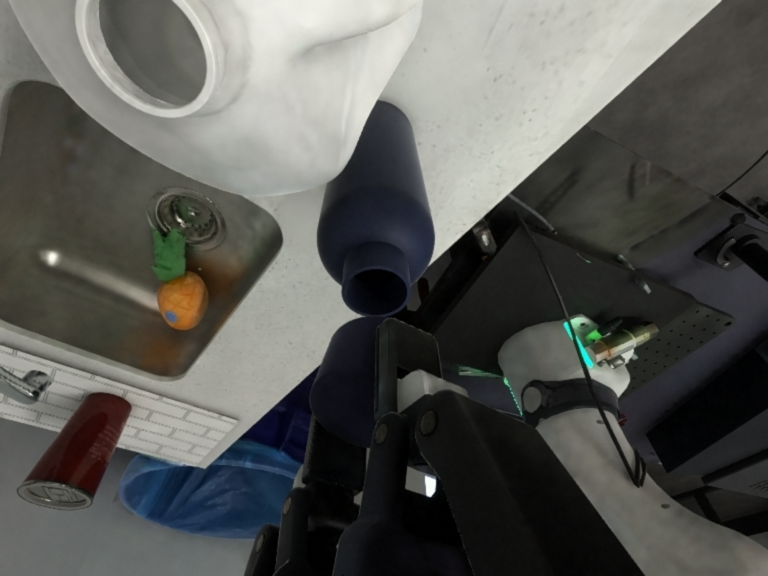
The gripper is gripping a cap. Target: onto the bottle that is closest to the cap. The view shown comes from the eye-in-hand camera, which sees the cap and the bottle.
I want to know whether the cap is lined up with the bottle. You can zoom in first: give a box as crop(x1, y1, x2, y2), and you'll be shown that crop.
crop(220, 120, 550, 450)
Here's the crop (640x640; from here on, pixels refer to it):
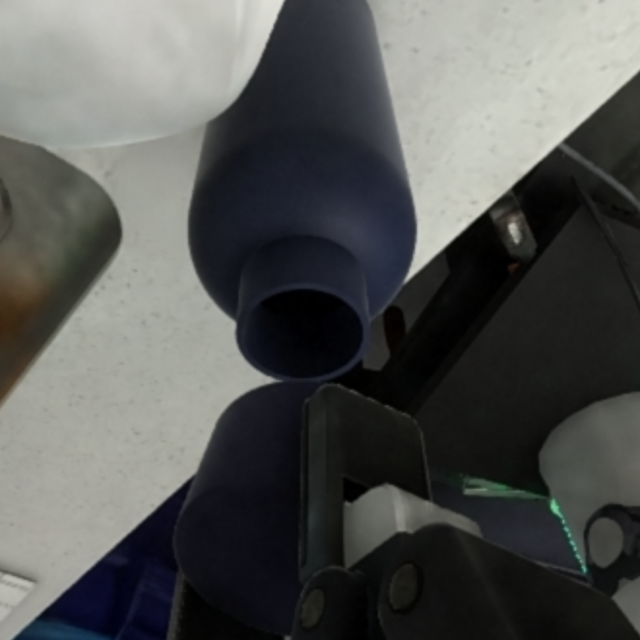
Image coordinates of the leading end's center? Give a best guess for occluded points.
[313, 458]
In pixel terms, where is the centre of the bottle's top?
[303, 336]
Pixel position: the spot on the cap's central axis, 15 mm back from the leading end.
[300, 514]
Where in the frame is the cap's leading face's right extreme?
[416, 470]
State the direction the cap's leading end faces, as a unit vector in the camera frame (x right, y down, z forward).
[0.15, -0.56, 0.82]
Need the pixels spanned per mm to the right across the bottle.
3.7
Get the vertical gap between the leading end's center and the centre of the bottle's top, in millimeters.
52
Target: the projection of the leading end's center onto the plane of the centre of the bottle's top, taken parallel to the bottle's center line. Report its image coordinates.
[310, 298]
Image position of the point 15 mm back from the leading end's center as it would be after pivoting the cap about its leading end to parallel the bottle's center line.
[314, 521]
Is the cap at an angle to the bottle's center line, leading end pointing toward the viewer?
No
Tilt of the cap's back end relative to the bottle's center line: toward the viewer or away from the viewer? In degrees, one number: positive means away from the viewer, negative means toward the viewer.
-7
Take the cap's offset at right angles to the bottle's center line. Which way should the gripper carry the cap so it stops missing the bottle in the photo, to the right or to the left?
It should carry it to the left.
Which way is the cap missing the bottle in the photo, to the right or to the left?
It's missing it to the right.
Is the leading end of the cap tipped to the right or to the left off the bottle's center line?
Right
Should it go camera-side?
No.
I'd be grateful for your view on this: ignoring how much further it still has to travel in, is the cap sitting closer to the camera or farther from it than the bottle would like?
closer
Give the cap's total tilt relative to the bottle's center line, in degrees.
12
